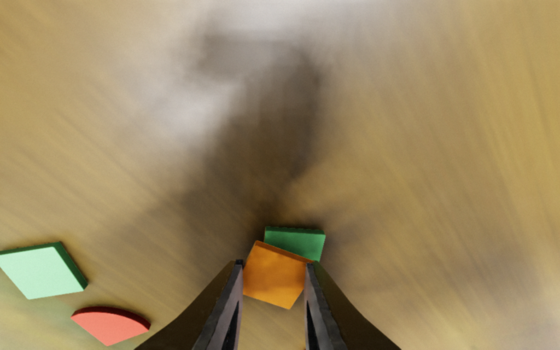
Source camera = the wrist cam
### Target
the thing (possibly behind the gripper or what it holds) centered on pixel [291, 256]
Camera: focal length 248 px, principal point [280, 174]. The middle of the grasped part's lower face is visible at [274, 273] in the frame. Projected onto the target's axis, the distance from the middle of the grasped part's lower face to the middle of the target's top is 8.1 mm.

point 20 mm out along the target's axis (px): [297, 298]
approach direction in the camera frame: [-0.06, -0.42, 0.90]
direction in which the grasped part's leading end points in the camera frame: [0.02, -0.41, 0.91]
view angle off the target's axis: 44°
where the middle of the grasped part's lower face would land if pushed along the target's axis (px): [273, 258]
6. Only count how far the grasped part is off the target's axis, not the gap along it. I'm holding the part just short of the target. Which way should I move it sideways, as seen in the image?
Right.
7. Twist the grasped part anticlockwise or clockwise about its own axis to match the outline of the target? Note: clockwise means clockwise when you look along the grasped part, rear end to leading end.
anticlockwise
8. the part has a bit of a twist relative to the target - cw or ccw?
cw
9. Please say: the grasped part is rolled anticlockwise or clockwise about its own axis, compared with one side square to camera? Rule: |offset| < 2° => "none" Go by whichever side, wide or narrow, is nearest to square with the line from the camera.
clockwise
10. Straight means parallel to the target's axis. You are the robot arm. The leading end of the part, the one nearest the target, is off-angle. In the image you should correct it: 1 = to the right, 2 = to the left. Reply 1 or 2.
2
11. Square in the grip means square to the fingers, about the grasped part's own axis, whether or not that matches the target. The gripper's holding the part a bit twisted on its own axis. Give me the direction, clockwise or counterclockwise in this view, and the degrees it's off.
Clockwise, 22°
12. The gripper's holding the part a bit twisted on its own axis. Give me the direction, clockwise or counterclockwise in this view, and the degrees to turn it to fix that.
Counterclockwise, 22°
